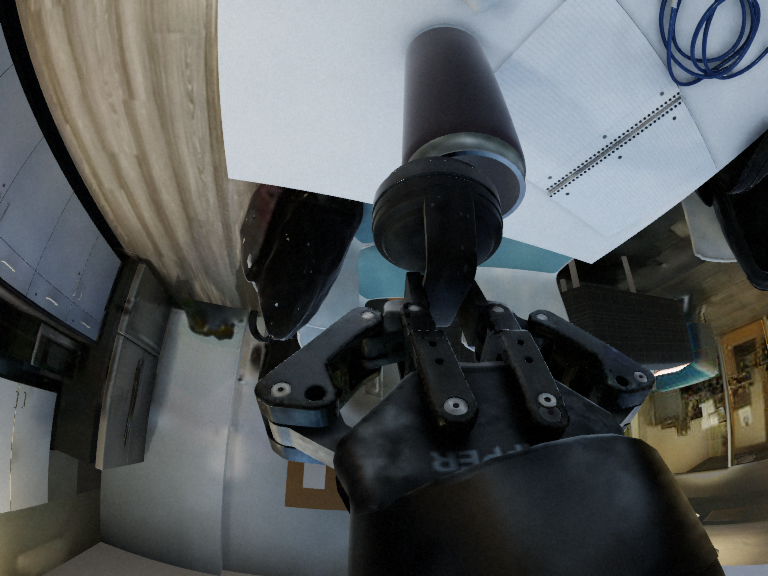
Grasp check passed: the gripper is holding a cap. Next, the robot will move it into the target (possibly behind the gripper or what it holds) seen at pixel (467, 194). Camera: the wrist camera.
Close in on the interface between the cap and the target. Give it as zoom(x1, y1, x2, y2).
zoom(290, 110, 560, 380)
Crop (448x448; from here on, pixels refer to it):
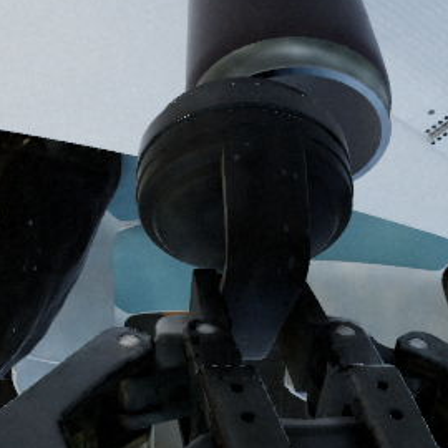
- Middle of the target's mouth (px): (293, 140)
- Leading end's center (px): (242, 148)
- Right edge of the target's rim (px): (382, 136)
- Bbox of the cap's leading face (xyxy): [150, 76, 333, 205]
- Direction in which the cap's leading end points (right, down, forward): [0.06, -0.87, 0.48]
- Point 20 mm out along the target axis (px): (298, 181)
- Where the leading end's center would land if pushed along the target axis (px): (241, 134)

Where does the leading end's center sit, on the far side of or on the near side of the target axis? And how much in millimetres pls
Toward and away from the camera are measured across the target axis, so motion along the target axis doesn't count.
5 mm to the near side

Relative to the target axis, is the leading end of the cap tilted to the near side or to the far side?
Far side

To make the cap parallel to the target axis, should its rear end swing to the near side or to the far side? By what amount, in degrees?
4° to the far side
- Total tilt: 4°
